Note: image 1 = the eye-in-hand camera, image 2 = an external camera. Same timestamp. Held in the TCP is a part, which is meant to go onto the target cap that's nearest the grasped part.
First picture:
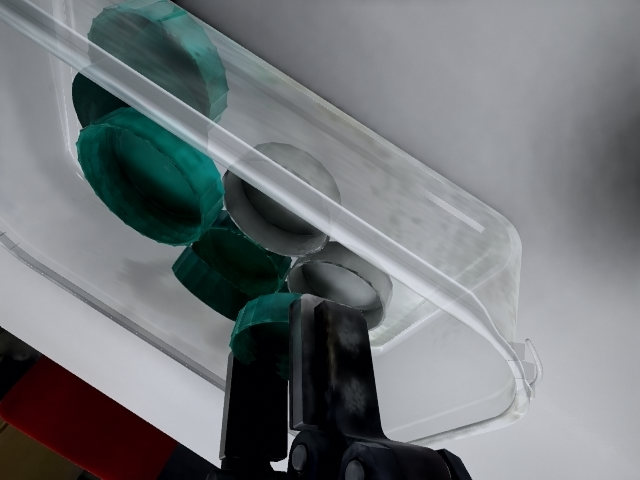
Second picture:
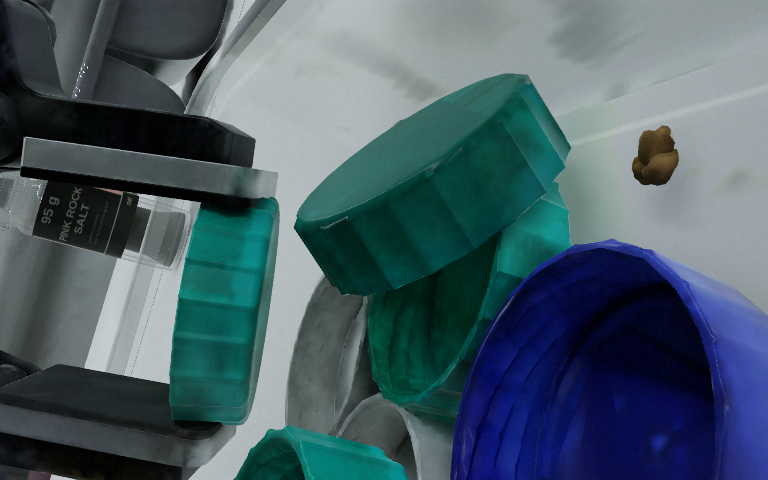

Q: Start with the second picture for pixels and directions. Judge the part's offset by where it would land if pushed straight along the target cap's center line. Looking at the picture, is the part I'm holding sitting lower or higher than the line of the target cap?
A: higher

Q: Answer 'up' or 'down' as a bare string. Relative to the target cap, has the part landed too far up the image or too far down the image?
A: up

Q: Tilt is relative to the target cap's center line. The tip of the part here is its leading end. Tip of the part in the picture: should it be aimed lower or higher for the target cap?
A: lower

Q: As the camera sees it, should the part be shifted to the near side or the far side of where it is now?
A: the far side

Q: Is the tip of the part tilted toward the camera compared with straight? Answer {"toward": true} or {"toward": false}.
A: {"toward": true}
